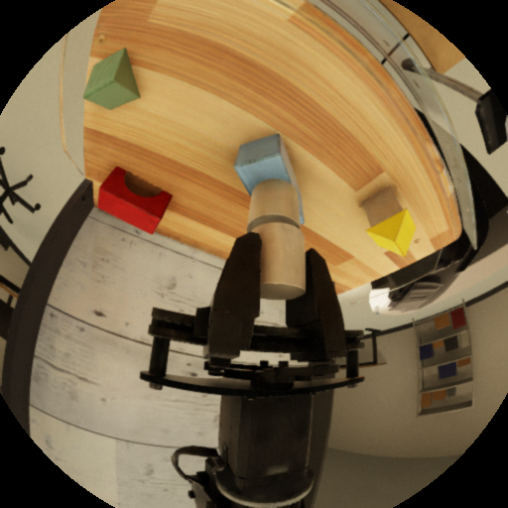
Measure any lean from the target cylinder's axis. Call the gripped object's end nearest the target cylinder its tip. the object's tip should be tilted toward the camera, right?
no
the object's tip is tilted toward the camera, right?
yes
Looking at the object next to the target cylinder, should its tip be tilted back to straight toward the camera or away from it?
Its tip should be tilted back away from the camera.
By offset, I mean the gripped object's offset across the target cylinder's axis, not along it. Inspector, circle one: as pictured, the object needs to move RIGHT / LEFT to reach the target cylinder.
Left
